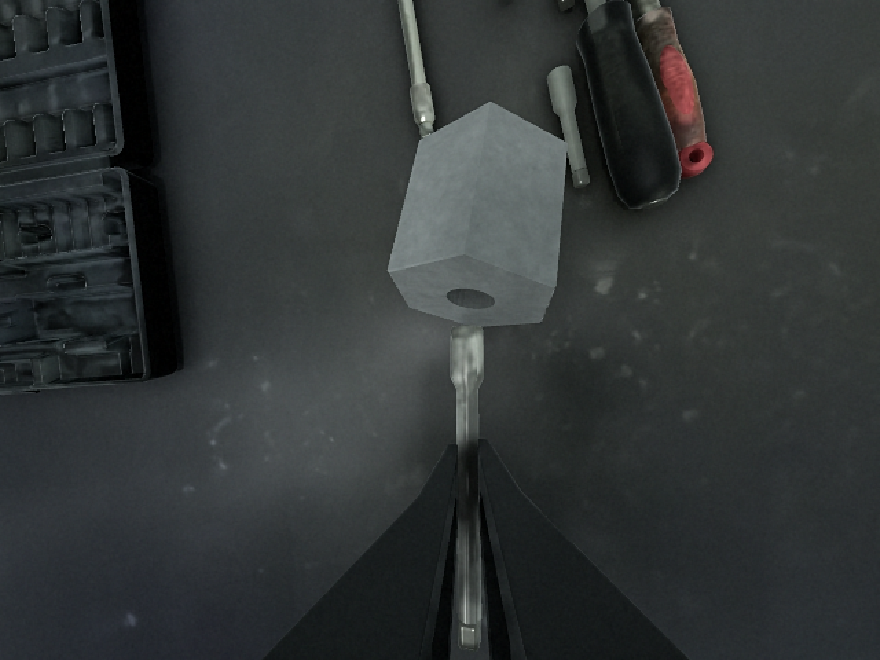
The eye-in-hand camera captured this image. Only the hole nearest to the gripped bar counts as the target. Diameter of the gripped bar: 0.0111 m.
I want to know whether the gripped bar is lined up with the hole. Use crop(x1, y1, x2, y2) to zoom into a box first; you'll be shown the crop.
crop(390, 260, 590, 460)
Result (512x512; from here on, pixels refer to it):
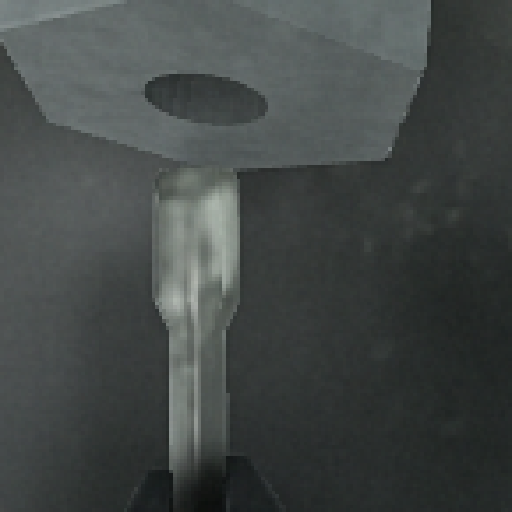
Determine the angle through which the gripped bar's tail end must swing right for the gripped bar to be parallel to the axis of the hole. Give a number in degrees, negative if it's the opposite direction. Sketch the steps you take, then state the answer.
Leading end at [195, 170]
30 mm back along its center line: [198, 401]
If it were straight, that would be at [158, 398]
The difference has a component of 40.0 px right
At about 8.03 px/mm, that's 40.0 / 8.03 = 5.0 mm
Its tail end leans asin(5.0 / 30) = 10° that way, so its leading end points left
So: -10
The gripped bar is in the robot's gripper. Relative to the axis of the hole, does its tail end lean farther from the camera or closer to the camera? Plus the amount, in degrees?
Farther, 10 degrees
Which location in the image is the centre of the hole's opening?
[205, 100]
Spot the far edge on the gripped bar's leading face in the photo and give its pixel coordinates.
[193, 176]
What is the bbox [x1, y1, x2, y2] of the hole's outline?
[143, 72, 268, 125]
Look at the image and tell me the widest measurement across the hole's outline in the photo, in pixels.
126 px
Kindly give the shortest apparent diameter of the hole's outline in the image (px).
50 px
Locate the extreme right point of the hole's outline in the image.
[268, 110]
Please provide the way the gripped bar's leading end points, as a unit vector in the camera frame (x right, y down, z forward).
[0.00, -0.99, 0.14]
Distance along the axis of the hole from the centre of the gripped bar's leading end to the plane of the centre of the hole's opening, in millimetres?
10.3 mm
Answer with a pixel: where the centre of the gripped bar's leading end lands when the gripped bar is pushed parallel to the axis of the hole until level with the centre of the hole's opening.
[207, 99]
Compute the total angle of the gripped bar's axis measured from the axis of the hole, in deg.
14 degrees
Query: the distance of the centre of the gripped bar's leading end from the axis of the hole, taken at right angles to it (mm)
0.5 mm
